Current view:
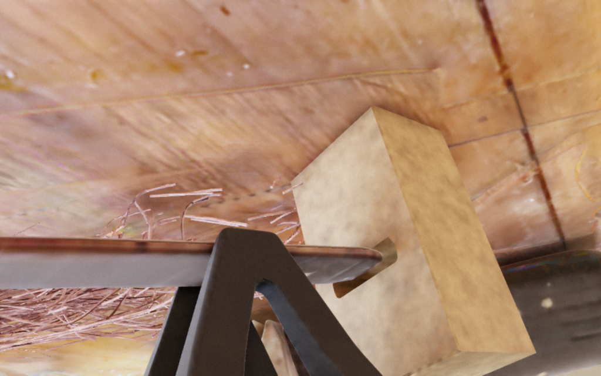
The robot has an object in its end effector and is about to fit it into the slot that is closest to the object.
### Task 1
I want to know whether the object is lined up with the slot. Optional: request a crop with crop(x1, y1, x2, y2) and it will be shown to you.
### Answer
crop(120, 6, 490, 376)
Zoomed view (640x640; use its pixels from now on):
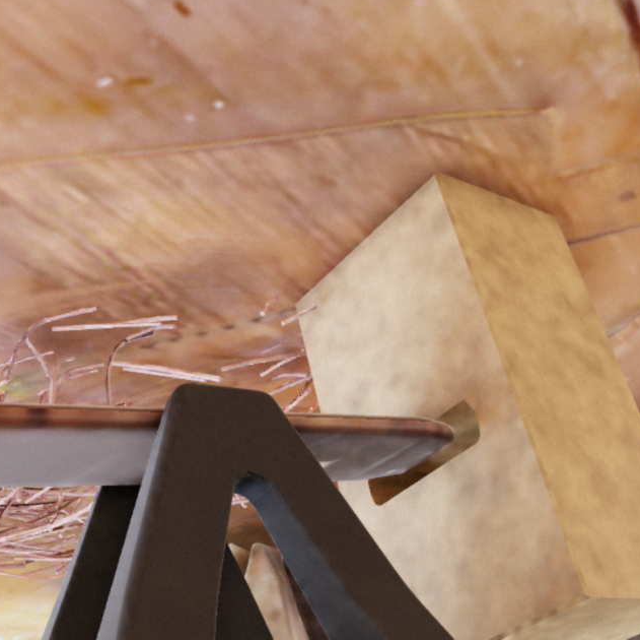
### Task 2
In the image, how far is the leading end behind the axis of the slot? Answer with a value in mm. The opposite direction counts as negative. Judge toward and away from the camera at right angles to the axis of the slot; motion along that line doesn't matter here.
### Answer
-3.4
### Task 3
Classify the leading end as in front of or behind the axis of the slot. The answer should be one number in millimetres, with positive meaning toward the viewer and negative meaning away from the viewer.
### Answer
+3.4
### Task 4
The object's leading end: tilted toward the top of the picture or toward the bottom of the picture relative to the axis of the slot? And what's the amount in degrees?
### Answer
Up, 6°
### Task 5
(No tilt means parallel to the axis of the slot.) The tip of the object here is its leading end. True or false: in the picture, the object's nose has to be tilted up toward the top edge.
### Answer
False
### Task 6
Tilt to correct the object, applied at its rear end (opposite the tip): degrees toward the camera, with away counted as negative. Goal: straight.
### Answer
3°
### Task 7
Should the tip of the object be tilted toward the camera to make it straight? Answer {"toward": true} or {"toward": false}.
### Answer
{"toward": false}
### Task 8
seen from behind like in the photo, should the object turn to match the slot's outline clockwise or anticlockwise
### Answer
anticlockwise
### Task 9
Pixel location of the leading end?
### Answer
[427, 451]
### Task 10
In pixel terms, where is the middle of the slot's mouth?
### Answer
[420, 454]
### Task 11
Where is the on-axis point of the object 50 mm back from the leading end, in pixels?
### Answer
[161, 449]
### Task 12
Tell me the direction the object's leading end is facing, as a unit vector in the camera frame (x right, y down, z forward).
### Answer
[0.82, 0.08, 0.56]
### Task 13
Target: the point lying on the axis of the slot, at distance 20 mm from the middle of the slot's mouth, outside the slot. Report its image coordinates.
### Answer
[332, 442]
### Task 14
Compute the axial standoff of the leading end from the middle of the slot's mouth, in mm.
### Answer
1.7 mm
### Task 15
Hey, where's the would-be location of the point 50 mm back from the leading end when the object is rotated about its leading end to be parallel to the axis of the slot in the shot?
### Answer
[174, 416]
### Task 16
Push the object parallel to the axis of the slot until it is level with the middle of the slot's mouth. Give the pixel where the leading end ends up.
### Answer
[434, 452]
